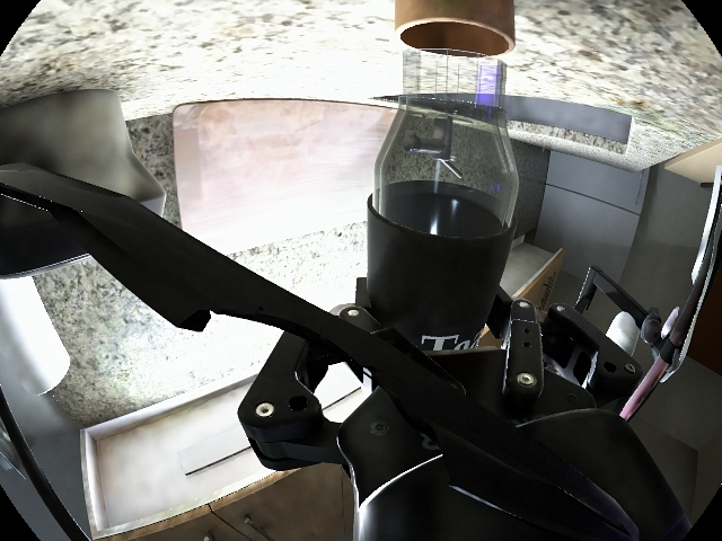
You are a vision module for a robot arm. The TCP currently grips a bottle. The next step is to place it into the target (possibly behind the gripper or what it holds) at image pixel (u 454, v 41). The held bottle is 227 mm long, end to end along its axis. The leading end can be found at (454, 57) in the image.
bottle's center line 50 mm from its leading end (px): (446, 175)
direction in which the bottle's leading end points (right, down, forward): [-0.01, -0.82, -0.58]
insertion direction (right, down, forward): [0.03, -0.89, -0.45]
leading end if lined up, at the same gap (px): (454, 57)
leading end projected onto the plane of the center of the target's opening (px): (454, 41)

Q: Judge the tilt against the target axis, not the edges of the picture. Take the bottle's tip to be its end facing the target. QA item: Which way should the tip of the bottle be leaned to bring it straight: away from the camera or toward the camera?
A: The tip should be leaned 8.6° away from the camera.

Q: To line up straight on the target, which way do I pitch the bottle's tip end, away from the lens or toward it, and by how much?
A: Away from the lens, 8.6°

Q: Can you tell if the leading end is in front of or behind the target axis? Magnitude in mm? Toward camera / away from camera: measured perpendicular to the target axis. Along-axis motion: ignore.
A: behind, 0.4 mm
